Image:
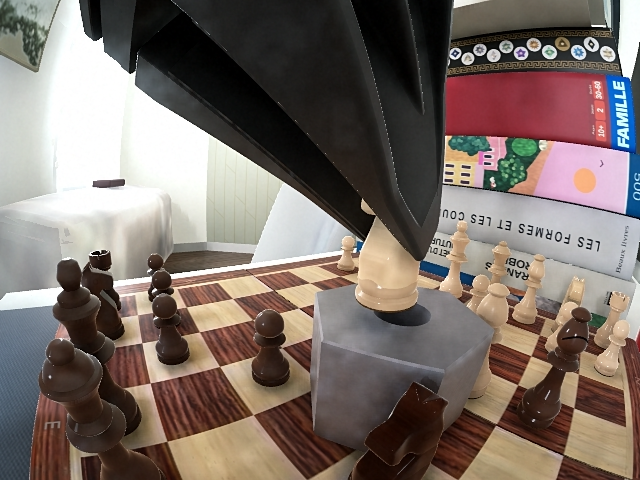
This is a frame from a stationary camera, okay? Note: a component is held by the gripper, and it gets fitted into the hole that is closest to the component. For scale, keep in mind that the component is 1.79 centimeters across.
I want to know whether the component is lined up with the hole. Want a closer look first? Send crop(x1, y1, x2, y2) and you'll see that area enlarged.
crop(300, 220, 490, 410)
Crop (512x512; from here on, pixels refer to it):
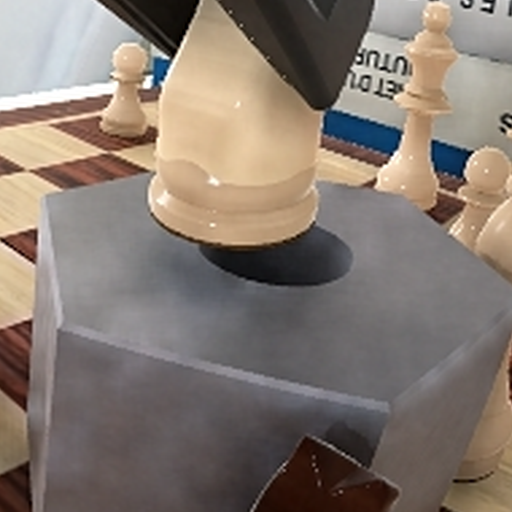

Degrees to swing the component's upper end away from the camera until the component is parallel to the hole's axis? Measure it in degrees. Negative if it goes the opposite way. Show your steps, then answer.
Lower end at (232, 209)
10 mm back along its center line: (239, 120)
If it were straight, that would be at (245, 119)
The difference has a component of 1.5 px towards the camera
At about 2.74 px/mm, that's 1.5 / 2.74 = 0.5 mm
Its upper end leans asin(0.5 / 10) = 3° that way, so its lower end points away from the camera
Answer: +3

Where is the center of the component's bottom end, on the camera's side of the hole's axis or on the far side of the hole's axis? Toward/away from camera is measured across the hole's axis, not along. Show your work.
Lower end at (232, 209), hole at (275, 247)
Gap along the axis ≈ 5.9 mm
Pushed straight in, it lands at (224, 258)
Its miss has a component of 19.2 px towards the camera
Scale that way ≈ 3.89 px/mm
Offset = 19.2 / 3.89 = 4.9 mm
Answer: Camera's side

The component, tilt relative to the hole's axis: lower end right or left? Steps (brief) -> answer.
Lower end at (232, 209)
10 mm back along its center line: (239, 120)
If it were straight, that would be at (245, 119)
The difference has a component of 5.3 px left
At about 9.72 px/mm, that's 5.3 / 9.72 = 0.5 mm
Its upper end leans asin(0.5 / 10) = 3° that way, so its lower end points right
Answer: Right

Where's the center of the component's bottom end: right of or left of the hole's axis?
Left
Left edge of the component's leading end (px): (150, 200)
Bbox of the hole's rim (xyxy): [195, 214, 353, 286]
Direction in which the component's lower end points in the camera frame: [0.01, 0.97, 0.25]
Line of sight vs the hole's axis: 65°
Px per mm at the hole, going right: 8.6
